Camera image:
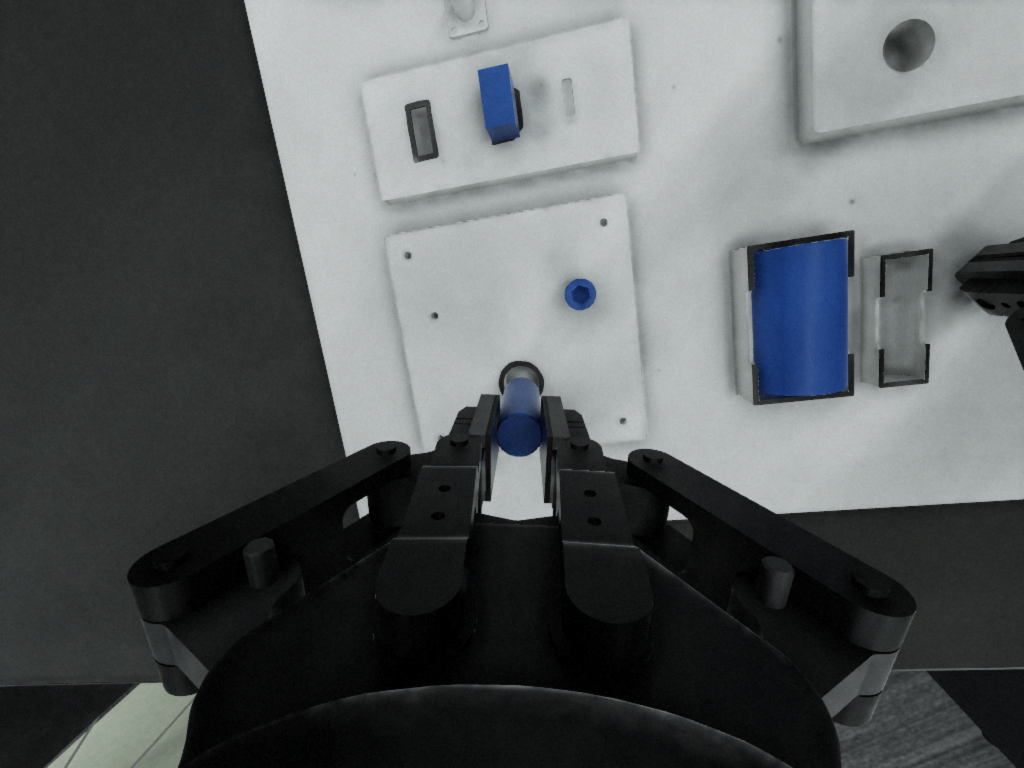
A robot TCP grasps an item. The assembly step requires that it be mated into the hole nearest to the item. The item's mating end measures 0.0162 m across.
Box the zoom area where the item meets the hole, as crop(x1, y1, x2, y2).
crop(470, 350, 570, 450)
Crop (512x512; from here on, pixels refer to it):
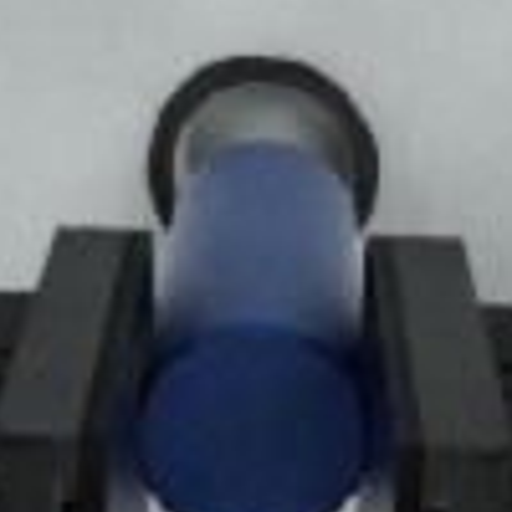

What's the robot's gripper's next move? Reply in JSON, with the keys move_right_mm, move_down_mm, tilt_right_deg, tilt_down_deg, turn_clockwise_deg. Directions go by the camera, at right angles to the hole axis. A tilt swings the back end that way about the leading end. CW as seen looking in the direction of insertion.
{"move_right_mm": -1.6, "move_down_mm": -2.4, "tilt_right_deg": -6, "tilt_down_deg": -3, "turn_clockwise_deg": 0}
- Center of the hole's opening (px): [263, 171]
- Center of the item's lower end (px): [264, 228]
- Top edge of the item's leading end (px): [264, 139]
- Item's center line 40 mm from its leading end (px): [254, 383]
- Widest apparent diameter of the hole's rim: 183 px
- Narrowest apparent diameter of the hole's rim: 177 px
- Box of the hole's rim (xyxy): [172, 83, 353, 260]

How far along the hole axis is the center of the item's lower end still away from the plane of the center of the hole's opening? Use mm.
Unclear when looking along the axis: about 10 to 32 mm. A side view would settle it.
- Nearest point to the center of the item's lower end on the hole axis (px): [246, 200]
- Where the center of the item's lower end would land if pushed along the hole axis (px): [279, 197]
